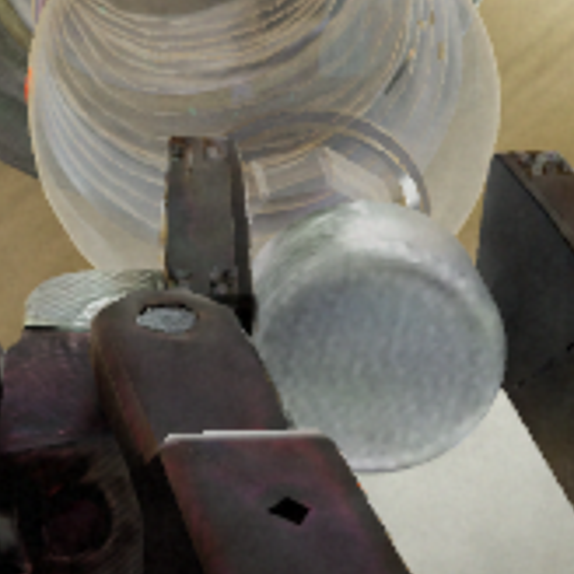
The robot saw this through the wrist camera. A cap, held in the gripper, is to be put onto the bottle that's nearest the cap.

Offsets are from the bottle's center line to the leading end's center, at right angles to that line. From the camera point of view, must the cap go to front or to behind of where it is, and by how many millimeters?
To front, 1.5 mm
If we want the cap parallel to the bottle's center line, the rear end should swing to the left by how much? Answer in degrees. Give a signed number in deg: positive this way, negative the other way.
0
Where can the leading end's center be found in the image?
[359, 314]
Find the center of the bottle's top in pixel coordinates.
[311, 263]
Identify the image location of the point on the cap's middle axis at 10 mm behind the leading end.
[377, 368]
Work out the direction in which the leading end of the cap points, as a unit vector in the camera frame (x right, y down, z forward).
[-0.03, -0.38, 0.93]
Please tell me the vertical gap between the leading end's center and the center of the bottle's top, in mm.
10.2 mm
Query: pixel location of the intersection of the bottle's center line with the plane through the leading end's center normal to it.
[325, 310]
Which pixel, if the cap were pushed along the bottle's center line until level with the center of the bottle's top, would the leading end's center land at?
[343, 266]
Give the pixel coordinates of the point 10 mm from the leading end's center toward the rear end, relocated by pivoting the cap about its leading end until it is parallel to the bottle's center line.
[376, 366]
